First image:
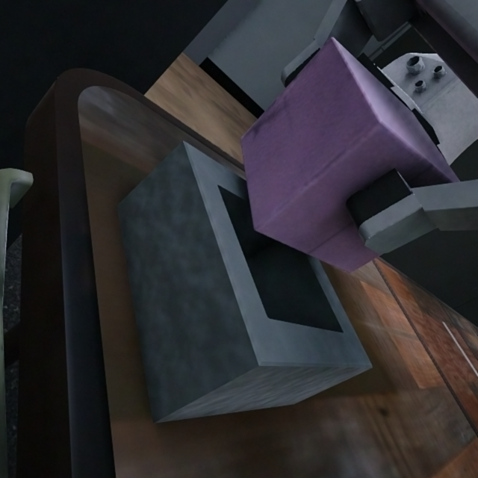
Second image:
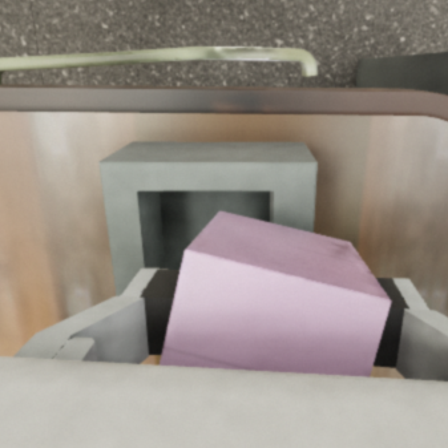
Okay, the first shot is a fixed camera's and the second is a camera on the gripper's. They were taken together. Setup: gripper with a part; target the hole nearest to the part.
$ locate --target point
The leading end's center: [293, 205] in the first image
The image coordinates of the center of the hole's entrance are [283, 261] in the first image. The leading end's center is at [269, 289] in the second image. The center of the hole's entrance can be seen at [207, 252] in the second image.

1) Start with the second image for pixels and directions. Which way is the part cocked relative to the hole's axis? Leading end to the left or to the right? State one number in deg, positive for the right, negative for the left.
+5
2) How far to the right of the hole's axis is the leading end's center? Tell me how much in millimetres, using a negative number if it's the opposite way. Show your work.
Leading end at [269, 289], hole at [207, 252]
Gap along the axis ≈ 9.8 mm
Pushed straight in, it lands at [268, 274]
Its miss has a component of 61.8 px to the right
Scale that way ≈ 2.54 px/mm
Offset = 61.8 / 2.54 = 24.3 mm
Answer: +24.3
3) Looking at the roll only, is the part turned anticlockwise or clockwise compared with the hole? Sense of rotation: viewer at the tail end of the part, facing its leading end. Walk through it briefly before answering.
Across its leading end, its midline runs from [205, 273] to [333, 305]
Matched to the hole, that would run from [203, 287] to [335, 291]
So it's rolled about 13° clockwise
Answer: Clockwise
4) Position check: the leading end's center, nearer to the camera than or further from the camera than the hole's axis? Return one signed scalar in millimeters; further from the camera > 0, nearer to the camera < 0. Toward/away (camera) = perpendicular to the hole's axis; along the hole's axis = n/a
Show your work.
The second image: leading end at [269, 289], hole at [207, 252]
The first image: leading end at [293, 205], hole at [283, 261]
Let g be the gap along the axis, d the offset away from the second image's camera, and s the offset to the right in the second image
s ≈ 24.4 mm
In the second image it looks 8.0 mm out along the axis: 0.49 g + 0.86 d - 0.15 s = 8.0
In the first image it looks 16.1 mm out along the axis: 0.94 g + 0.29 d + 0.19 s = 16.1
Solving: g = 9.7 mm, d = 8.0 mm
Answer: +8.0
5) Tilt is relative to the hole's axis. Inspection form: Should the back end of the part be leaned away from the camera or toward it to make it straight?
The back end should be leaned 11° away from the camera.
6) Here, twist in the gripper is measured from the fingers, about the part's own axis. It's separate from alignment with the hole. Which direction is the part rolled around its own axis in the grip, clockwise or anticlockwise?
Clockwise
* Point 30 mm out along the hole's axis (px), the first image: [355, 212]
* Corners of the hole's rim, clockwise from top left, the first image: [216, 184], [292, 227], [343, 333], [267, 318]
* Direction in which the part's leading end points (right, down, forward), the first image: [-0.61, 0.54, 0.58]
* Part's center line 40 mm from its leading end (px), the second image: [265, 350]
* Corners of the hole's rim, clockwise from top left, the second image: [136, 190], [273, 190], [271, 307], [148, 307]
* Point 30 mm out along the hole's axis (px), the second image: [195, 299]
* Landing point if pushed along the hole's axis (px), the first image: [274, 219]
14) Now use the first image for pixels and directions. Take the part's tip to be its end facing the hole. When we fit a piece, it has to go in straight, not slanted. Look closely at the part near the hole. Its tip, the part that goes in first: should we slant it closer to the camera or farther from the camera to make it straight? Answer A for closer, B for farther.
A
